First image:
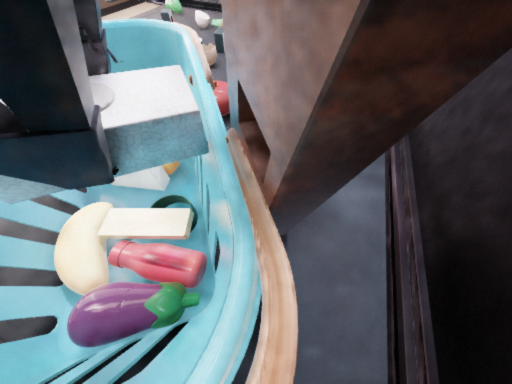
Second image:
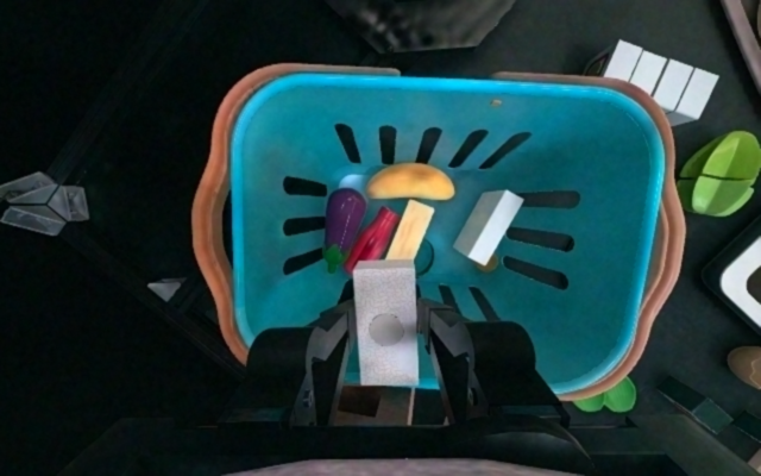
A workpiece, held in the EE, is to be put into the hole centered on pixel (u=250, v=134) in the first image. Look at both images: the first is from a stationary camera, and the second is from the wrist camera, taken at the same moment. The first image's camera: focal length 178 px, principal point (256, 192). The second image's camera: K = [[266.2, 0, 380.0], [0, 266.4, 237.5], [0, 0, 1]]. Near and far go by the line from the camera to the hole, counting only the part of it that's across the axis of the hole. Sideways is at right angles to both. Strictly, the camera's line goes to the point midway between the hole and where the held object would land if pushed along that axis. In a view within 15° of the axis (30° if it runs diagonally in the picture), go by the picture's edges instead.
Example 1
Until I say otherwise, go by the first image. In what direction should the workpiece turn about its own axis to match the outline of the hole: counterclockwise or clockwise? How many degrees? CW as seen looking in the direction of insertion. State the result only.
7° clockwise
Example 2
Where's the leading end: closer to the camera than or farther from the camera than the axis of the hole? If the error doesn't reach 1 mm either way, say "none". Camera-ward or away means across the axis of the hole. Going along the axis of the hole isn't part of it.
farther
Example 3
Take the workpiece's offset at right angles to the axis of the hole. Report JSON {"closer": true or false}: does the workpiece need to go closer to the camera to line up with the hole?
{"closer": true}
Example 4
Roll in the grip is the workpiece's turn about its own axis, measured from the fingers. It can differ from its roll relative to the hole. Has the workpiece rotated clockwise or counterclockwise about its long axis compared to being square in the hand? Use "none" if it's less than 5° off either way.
none
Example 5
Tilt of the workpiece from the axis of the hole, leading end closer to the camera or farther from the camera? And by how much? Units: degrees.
4° farther
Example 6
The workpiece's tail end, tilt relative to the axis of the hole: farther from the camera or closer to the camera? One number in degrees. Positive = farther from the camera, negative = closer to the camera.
-4
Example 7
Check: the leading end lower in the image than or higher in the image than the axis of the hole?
higher
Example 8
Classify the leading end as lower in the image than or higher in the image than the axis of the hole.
higher
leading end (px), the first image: (195, 109)
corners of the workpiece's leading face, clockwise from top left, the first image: (179, 63), (199, 110), (209, 153), (192, 109)
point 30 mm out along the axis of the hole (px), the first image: (168, 152)
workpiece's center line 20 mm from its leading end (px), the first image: (144, 119)
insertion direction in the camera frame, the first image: [0.94, -0.27, 0.19]
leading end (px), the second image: (390, 374)
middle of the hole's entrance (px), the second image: (352, 399)
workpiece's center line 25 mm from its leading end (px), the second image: (388, 335)
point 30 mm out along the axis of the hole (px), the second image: (352, 353)
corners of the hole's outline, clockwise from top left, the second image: (332, 383), (382, 391), (375, 417), (318, 407)
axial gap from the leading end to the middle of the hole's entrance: 17.4 mm
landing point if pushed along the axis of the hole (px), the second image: (389, 400)
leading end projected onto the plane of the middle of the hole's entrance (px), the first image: (234, 102)
